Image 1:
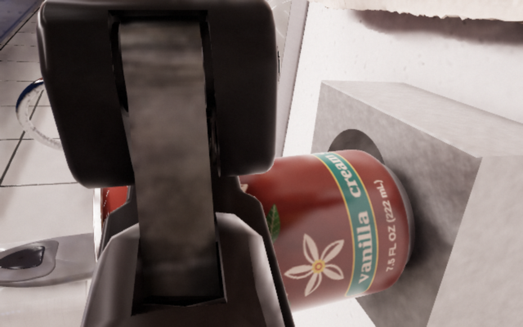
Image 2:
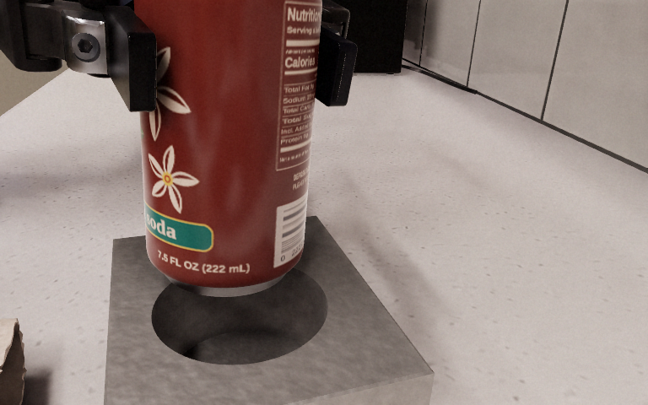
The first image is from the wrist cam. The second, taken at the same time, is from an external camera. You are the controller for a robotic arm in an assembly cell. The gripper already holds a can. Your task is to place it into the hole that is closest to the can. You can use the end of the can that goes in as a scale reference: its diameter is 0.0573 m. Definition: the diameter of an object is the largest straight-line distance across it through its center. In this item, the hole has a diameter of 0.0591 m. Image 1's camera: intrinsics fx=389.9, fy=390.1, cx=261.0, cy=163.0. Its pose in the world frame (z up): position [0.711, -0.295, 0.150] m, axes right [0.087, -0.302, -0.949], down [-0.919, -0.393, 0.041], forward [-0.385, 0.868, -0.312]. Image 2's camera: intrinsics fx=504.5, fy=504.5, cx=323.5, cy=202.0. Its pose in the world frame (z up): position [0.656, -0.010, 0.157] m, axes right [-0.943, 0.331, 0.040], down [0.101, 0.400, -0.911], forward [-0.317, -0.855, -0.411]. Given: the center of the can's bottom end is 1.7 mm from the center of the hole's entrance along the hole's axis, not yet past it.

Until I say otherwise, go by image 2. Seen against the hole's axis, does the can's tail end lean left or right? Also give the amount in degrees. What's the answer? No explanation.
3° right
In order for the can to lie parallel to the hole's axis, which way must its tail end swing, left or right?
left
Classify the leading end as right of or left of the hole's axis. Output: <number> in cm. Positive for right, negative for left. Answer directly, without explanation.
-0.5
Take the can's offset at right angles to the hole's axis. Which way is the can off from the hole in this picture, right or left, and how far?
Left, 5 mm
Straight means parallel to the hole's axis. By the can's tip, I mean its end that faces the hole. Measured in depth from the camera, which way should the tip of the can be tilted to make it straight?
Away from the camera
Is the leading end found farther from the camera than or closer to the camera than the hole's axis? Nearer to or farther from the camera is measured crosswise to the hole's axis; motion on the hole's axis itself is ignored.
farther
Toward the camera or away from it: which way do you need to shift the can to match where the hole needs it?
Toward
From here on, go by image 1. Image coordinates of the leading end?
[377, 216]
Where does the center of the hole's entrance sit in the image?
[351, 191]
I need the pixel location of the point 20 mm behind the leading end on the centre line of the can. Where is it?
[334, 223]
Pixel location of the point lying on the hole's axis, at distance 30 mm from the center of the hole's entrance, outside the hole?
[292, 196]
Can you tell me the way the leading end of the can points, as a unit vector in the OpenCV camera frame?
[0.94, -0.10, 0.31]
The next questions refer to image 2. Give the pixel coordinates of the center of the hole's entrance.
[241, 304]
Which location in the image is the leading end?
[226, 264]
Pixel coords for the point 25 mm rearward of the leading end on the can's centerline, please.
[227, 204]
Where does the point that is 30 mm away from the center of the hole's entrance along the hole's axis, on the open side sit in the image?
[239, 226]
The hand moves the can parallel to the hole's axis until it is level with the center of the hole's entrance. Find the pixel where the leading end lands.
[227, 268]
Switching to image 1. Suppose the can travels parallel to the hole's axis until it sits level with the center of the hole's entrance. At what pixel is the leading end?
[380, 215]
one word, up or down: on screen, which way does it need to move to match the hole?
up
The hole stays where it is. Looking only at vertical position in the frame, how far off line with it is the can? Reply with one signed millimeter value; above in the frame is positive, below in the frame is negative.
-12 mm
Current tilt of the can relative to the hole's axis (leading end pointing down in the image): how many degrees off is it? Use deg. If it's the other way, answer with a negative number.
-4
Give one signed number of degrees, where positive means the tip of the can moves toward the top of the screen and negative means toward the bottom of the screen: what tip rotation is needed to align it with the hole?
-4
